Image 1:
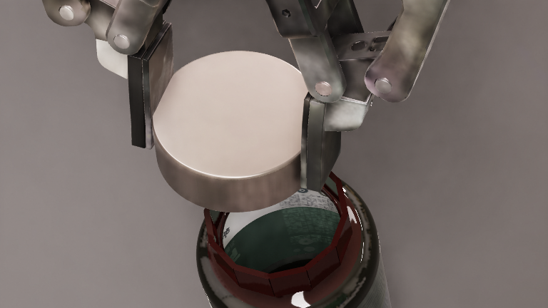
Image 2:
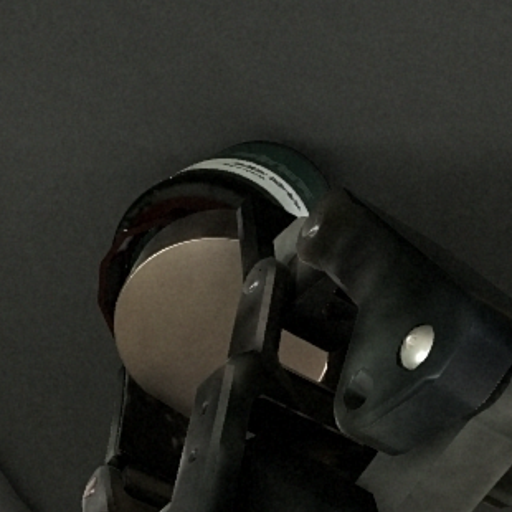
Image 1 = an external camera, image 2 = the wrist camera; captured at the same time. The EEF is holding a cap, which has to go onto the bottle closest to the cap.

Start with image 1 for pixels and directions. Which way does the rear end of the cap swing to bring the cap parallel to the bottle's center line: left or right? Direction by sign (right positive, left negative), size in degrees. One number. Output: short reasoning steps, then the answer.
Leading end at [238, 147]
10 mm back along its center line: [236, 128]
If it were straight, that would be at [233, 132]
The difference has a component of 4.6 px right
At about 3.07 px/mm, that's 4.6 / 3.07 = 1.5 mm
Its rear end leans asin(1.5 / 10) = 9° that way, so its leading end points left
Answer: -9
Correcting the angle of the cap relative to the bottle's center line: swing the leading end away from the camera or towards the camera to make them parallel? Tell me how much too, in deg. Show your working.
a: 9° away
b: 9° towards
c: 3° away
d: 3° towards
Leading end at [238, 147]
10 mm back along its center line: [236, 128]
If it were straight, that would be at [233, 132]
The difference has a component of 4.1 px away from the camera
At about 2.64 px/mm, that's 4.1 / 2.64 = 1.6 mm
Its rear end leans asin(1.6 / 10) = 9° that way, so its leading end points towards the camera
Answer: a
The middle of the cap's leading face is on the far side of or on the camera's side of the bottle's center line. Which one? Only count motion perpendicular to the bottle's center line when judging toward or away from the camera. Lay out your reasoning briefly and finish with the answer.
Image 1: leading end at [238, 147], bottle at [275, 212]
Image 2: leading end at [229, 303], bottle at [172, 299]
Let g be the gap along the axis, d the offset away from image 1's camera, and s the offset to the right in image 1
s ≈ -5.3 mm
In image 1 it looks 24.0 mm out along the axis: 0.46 g + 0.89 d + 0.01 s = 24.0
In image 2 it looks -10.5 mm out along the axis: 0.46 g - 0.61 d + 0.64 s = -10.5
Solving: g = 12.1 mm, d = 20.8 mm
Answer: far side
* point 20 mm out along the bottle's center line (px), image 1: [267, 184]
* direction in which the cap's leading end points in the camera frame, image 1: [0.03, 0.63, 0.77]
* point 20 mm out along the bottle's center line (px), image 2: [147, 323]
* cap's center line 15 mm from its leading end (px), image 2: [222, 332]
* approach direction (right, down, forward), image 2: [0.29, -0.31, 0.90]
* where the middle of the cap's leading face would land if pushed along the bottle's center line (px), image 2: [241, 290]
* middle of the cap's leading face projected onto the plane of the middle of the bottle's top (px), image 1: [244, 164]
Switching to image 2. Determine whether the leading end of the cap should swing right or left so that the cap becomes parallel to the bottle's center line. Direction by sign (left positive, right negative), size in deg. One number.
-9
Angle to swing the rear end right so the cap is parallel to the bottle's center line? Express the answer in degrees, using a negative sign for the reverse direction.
-9
